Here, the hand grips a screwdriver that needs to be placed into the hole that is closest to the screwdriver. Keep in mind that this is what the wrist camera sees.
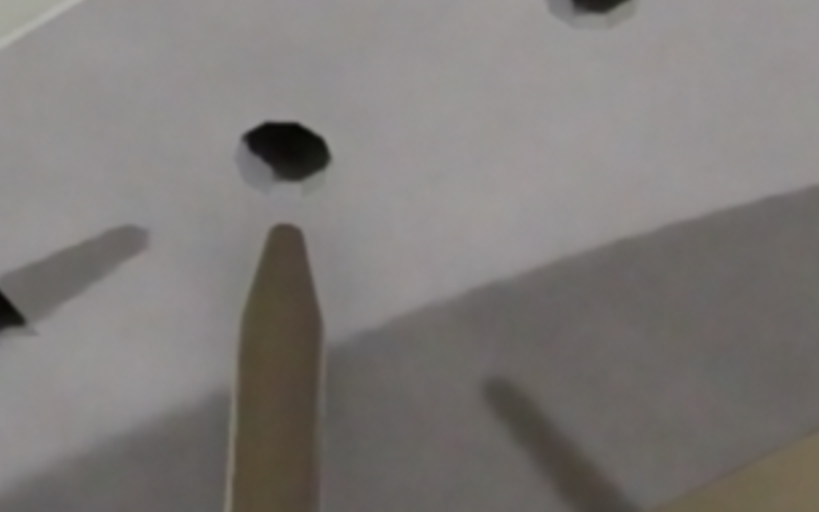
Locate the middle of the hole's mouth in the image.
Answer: (283, 160)
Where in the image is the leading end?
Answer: (285, 237)
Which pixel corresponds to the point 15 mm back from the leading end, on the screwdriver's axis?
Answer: (278, 395)
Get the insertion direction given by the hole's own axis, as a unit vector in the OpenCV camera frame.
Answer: [0.05, -0.53, 0.85]
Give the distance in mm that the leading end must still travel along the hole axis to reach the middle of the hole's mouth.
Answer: 9 mm
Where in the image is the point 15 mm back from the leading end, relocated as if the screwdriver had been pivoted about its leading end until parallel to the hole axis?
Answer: (273, 383)
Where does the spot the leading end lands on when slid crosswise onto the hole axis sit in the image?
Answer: (277, 239)
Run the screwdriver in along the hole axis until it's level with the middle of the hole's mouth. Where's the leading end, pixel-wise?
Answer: (291, 158)
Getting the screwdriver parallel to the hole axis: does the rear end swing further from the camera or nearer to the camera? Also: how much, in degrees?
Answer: nearer, 3°
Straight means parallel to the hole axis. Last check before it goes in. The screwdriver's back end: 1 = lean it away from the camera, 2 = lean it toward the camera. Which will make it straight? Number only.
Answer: 2
